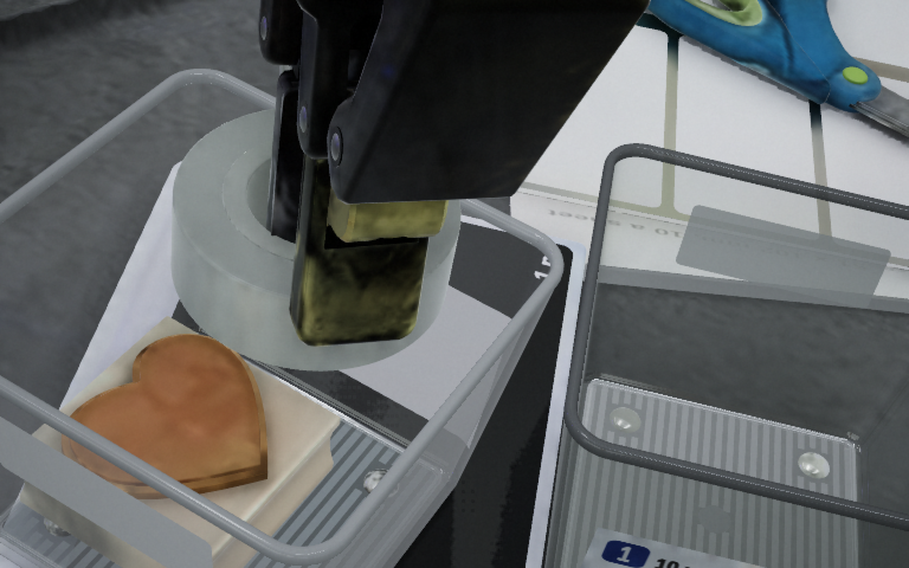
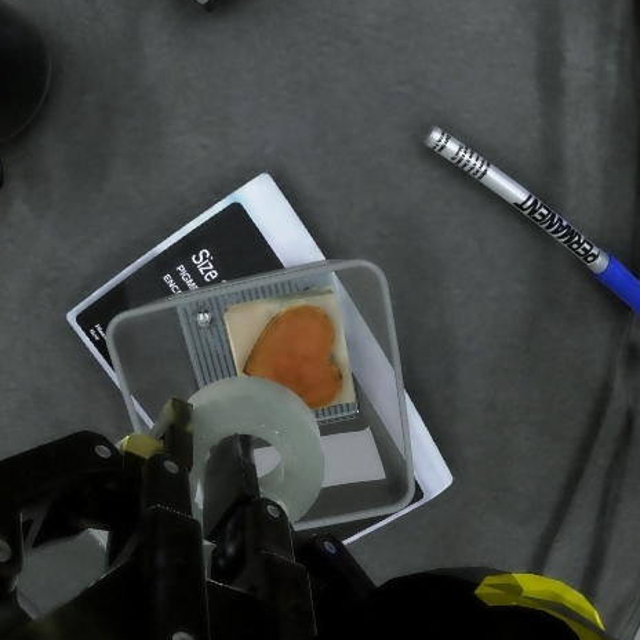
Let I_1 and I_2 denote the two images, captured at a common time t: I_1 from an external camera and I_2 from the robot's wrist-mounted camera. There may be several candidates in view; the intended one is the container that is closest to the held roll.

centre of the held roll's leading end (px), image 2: (246, 446)
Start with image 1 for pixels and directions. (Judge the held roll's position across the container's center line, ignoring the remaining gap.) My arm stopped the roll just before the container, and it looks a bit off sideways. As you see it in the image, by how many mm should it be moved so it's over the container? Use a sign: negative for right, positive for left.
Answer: +12.2 mm
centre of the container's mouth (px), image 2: (268, 420)
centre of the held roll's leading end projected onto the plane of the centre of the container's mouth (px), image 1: (309, 277)
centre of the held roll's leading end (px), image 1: (310, 267)
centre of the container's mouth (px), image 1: (246, 275)
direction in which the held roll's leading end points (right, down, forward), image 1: [-0.15, 0.70, 0.70]
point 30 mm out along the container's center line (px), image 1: (256, 159)
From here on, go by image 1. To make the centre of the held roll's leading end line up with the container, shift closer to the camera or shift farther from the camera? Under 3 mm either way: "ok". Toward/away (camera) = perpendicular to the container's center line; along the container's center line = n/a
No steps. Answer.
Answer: ok
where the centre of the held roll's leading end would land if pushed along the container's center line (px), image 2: (246, 443)
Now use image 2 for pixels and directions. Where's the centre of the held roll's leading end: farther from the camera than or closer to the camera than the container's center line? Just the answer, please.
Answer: farther
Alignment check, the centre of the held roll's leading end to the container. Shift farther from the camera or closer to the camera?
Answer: closer
